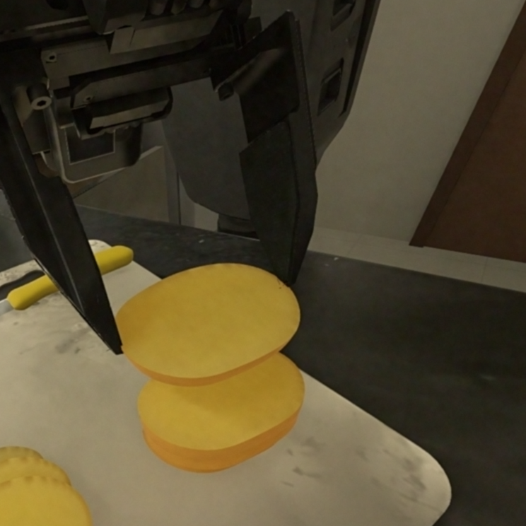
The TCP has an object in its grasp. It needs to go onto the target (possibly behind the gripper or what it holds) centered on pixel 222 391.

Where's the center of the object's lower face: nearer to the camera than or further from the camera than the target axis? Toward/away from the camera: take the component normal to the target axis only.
Further
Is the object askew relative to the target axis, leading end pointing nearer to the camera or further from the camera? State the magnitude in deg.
Further, 8 degrees
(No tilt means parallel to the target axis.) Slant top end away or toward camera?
away
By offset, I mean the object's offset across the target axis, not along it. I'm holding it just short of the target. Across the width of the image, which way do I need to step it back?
To the right.
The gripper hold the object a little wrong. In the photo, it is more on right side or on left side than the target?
Left side
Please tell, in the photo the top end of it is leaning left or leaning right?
right
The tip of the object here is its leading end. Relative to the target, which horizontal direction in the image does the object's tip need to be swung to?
Right
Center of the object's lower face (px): (206, 325)
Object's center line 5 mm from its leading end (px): (208, 315)
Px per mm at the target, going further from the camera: 1.8
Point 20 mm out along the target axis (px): (225, 356)
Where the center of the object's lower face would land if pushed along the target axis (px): (206, 372)
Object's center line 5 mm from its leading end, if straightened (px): (207, 314)
